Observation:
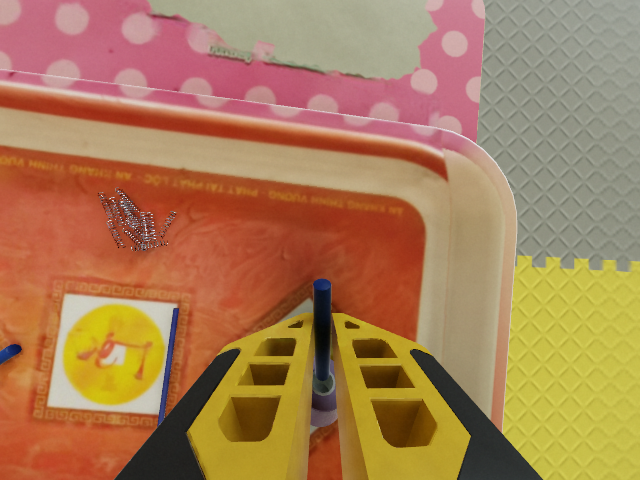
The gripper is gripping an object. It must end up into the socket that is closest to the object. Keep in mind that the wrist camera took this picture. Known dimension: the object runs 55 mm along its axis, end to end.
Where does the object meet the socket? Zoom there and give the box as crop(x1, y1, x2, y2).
crop(260, 300, 360, 400)
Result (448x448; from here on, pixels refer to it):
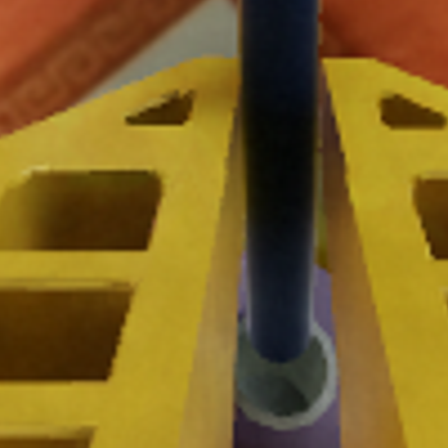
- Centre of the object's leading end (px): (280,331)
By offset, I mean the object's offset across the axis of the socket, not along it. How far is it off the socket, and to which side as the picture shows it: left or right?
0.8 mm to the left
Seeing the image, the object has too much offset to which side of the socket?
The left
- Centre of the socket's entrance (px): (280,364)
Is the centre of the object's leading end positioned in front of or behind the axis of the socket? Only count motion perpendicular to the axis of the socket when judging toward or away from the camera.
Behind
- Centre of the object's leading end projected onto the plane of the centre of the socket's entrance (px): (278,340)
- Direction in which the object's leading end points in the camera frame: [0.01, 0.88, 0.48]
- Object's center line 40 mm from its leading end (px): (278,60)
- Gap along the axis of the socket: 1.6 mm
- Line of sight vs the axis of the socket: 29°
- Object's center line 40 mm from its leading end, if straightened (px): (339,64)
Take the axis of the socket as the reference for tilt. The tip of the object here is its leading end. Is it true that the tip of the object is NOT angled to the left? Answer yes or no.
yes
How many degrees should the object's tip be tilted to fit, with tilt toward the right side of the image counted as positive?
-7°
